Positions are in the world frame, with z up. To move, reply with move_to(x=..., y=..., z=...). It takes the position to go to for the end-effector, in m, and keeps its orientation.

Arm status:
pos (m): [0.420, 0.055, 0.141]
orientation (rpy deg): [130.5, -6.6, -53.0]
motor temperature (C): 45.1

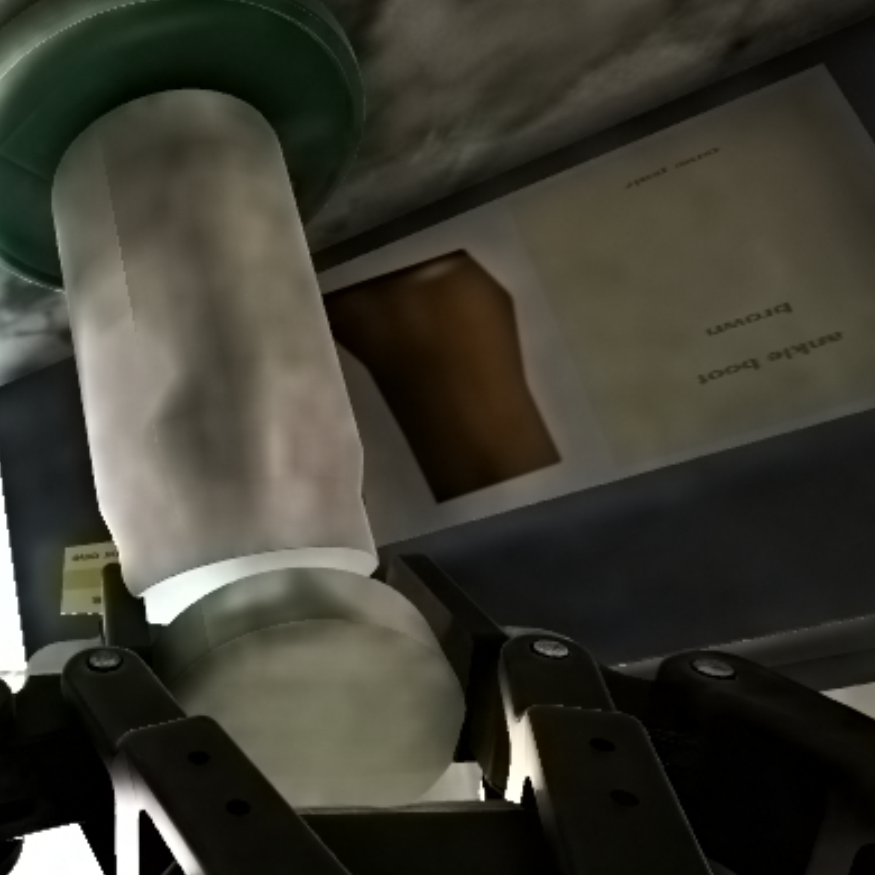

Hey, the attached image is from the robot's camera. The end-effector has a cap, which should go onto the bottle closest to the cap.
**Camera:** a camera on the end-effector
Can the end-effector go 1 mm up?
move_to(x=0.420, y=0.055, z=0.142)
